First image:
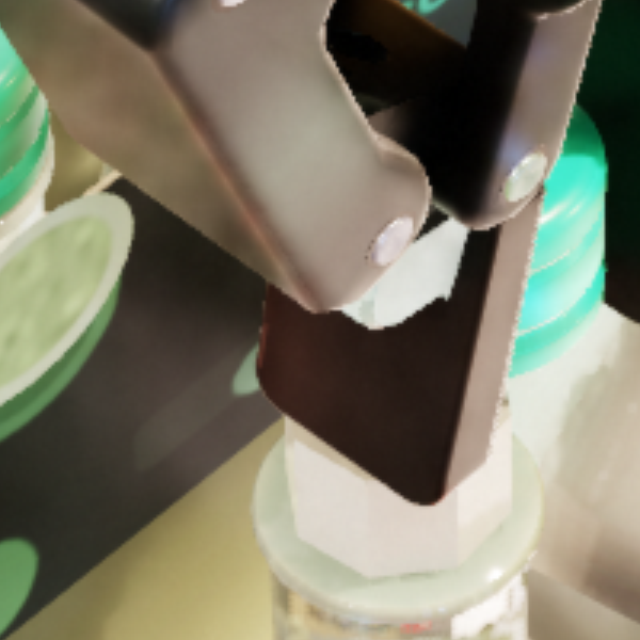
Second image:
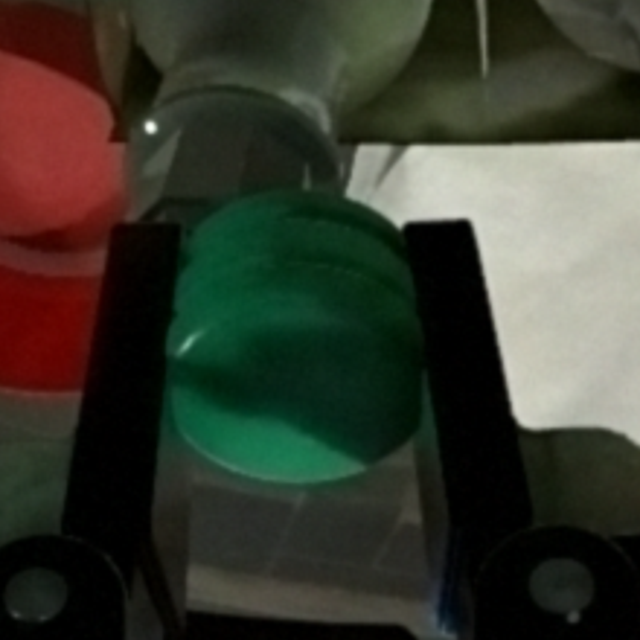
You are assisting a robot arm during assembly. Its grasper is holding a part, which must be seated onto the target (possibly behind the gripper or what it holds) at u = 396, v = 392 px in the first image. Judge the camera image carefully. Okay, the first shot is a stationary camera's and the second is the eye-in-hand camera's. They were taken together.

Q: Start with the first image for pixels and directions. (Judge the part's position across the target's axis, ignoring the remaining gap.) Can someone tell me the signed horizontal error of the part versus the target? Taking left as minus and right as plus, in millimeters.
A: +5.3 mm

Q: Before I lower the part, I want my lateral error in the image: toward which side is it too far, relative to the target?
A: The right.

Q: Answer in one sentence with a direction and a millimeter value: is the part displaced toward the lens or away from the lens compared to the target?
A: It is displaced 8.2 mm away from the lens.

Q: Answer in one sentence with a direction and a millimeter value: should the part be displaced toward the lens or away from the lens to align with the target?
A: It should be displaced 8.2 mm toward the lens.

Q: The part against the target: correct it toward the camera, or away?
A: toward the camera

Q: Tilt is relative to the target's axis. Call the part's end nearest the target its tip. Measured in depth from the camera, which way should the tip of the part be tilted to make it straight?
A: Away from the camera

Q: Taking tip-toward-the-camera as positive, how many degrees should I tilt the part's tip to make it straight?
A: -6 degrees

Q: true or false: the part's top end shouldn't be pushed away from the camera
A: true
